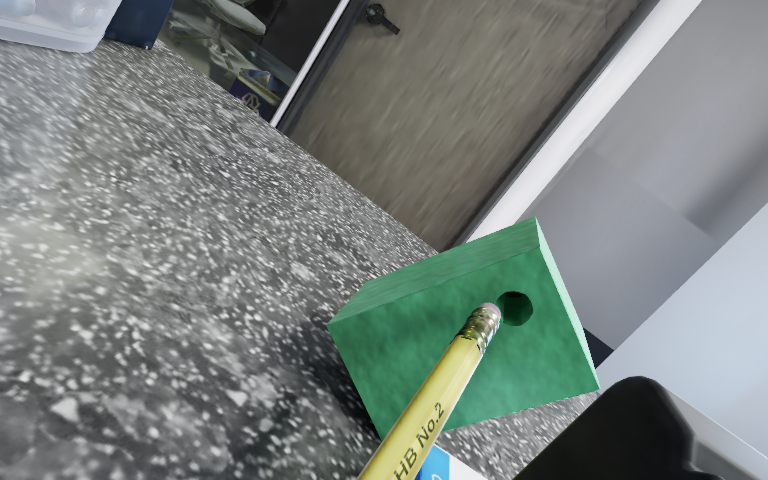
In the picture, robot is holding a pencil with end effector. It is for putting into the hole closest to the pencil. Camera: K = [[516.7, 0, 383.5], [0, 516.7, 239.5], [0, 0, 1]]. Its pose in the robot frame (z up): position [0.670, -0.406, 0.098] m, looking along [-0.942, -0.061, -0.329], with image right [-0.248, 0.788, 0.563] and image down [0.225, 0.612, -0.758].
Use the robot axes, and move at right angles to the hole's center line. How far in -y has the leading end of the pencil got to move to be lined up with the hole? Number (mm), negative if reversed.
-4.8
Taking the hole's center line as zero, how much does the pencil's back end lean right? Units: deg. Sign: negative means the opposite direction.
-11
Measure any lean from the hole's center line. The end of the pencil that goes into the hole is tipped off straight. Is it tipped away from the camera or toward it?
toward
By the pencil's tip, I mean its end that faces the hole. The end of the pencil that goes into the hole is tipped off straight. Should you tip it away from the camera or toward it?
away
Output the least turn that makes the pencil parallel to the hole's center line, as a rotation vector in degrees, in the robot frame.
[0, -11, 6]
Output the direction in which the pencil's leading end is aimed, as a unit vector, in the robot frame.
[-0.98, 0.11, 0.19]
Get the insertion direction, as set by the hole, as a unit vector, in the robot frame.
[-1.00, 0.00, 0.00]
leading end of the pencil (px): [489, 312]
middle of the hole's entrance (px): [513, 308]
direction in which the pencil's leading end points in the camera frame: [0.44, -0.30, 0.85]
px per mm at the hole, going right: 4.0
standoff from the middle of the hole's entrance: 4.3 mm
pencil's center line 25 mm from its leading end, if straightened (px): [482, 355]
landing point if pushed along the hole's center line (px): [490, 306]
